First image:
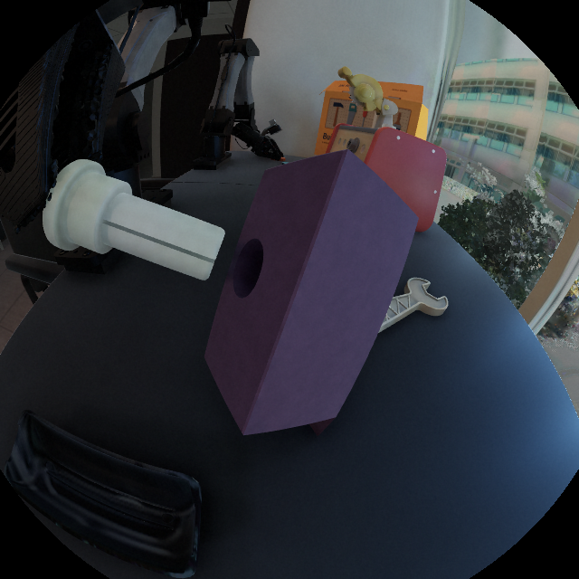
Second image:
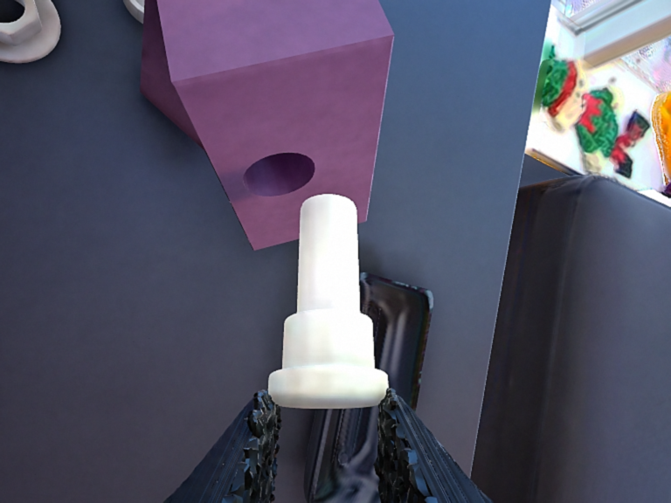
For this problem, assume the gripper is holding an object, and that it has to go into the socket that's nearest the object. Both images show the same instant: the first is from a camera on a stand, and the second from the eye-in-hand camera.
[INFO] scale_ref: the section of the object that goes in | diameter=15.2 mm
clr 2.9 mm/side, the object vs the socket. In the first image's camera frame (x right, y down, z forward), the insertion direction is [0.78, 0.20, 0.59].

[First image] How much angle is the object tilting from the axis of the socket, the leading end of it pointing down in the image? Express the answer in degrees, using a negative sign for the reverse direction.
5
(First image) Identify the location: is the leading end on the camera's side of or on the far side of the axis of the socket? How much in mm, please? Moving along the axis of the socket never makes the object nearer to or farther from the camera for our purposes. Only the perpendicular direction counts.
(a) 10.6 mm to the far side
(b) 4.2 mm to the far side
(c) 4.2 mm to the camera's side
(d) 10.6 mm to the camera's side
d
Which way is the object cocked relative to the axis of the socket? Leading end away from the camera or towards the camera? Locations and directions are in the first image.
towards
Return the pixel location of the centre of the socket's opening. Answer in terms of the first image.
(246, 267)
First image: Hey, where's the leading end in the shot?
(216, 255)
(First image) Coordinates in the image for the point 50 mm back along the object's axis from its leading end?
(70, 202)
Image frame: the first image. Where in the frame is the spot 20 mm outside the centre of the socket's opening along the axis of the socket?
(191, 252)
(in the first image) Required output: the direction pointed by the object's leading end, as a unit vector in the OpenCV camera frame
[0.88, 0.32, 0.36]
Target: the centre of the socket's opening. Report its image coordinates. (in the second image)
(279, 176)
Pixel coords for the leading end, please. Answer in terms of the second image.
(328, 207)
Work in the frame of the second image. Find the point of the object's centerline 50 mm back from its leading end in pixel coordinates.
(328, 401)
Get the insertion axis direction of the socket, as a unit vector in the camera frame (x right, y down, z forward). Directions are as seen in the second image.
[-0.28, -0.89, 0.37]
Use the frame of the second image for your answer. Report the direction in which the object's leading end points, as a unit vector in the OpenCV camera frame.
[-0.01, -0.90, 0.43]
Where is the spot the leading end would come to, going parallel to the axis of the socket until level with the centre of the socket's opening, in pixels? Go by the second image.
(314, 163)
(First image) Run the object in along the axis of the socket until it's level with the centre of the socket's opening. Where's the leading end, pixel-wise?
(261, 268)
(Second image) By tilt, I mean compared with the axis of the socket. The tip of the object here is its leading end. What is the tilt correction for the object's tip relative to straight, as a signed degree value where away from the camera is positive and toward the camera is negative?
-4°
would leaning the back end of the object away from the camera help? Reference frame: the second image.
yes
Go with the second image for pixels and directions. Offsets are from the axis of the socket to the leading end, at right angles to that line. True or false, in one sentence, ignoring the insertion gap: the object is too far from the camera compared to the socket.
False, it is not too far from the camera.
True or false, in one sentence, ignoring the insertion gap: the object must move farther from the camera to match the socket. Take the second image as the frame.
True, it must move farther from the camera.
